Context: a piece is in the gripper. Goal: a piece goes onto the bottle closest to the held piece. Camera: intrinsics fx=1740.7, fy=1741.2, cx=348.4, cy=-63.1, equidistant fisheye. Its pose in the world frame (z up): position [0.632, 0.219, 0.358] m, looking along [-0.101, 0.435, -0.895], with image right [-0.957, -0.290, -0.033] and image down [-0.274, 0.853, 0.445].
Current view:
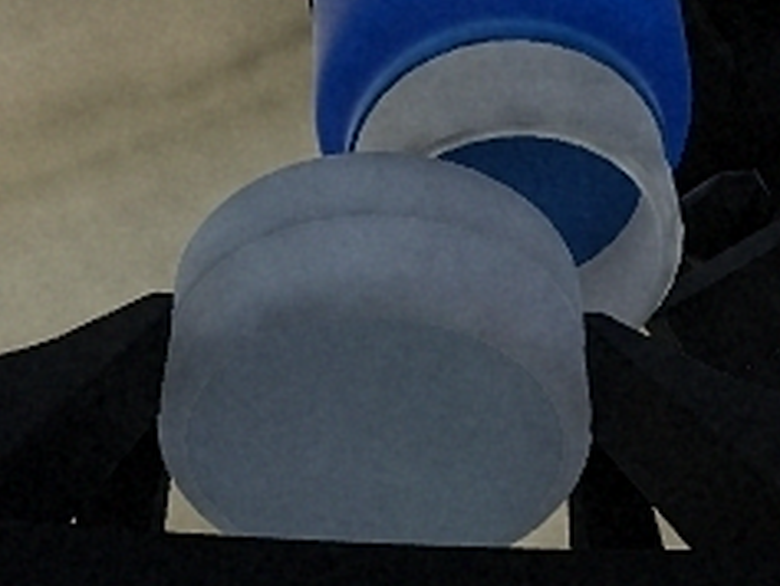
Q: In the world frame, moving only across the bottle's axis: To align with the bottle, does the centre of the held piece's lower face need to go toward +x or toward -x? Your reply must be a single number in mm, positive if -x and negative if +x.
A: +12.9
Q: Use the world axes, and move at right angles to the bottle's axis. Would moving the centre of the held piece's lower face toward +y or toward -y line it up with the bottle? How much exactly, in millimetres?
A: 6.0 mm -y
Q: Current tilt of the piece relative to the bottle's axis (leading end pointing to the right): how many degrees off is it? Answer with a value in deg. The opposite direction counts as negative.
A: -0.2
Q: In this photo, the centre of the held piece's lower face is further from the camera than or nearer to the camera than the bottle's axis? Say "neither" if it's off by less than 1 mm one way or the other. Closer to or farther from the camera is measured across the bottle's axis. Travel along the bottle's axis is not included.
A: Further
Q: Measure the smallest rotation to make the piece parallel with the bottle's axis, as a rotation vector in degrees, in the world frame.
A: [4, 2, 0]
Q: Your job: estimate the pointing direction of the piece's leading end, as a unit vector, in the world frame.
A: [0.03, -0.07, -1.00]
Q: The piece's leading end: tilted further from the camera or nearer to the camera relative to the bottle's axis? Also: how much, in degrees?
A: 4.6° nearer
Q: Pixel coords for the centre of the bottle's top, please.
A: (515, 258)
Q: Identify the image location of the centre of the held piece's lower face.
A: (377, 306)
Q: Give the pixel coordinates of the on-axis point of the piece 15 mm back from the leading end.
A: (374, 413)
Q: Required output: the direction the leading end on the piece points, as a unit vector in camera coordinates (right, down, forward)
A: [0.03, -0.51, 0.86]
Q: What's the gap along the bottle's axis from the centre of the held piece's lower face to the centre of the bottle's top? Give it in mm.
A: 5.8 mm
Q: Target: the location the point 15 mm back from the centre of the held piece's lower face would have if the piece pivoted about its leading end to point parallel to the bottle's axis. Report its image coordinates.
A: (373, 404)
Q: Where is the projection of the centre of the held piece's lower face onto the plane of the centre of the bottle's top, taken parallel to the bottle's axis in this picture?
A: (378, 272)
